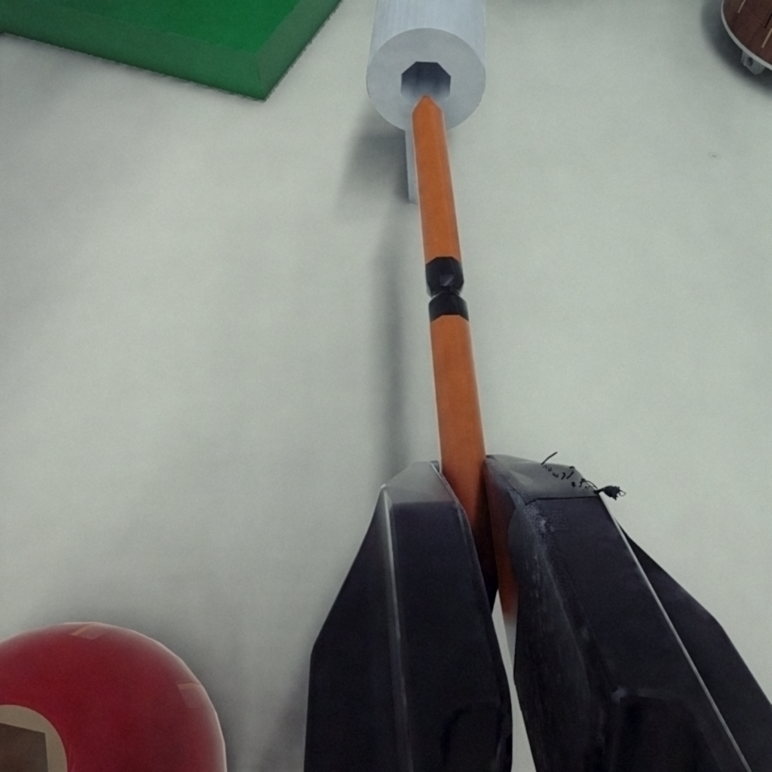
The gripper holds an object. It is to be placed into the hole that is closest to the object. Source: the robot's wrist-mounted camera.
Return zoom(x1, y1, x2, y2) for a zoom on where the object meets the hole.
zoom(280, 10, 540, 270)
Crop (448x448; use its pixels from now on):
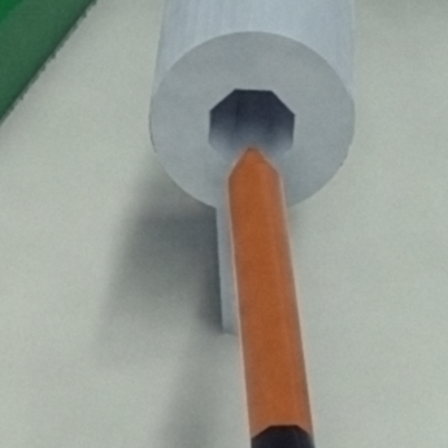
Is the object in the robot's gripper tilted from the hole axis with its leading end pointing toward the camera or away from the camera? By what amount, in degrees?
away, 1 deg
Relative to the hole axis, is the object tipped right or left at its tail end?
right
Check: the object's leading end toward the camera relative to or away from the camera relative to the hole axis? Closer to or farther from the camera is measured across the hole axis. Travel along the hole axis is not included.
toward
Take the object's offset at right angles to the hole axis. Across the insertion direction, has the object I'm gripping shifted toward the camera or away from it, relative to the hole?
It has shifted toward the camera.
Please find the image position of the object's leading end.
(251, 156)
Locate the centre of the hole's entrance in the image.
(251, 129)
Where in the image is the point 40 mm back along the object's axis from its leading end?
(275, 387)
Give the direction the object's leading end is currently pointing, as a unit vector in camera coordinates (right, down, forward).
[-0.03, -0.84, 0.54]
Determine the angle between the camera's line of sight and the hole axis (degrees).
35 deg
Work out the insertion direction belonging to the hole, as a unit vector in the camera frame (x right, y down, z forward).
[0.07, -0.85, 0.52]
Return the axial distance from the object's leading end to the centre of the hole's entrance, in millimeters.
11 mm
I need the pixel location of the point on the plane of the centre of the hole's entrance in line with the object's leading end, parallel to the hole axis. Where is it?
(254, 104)
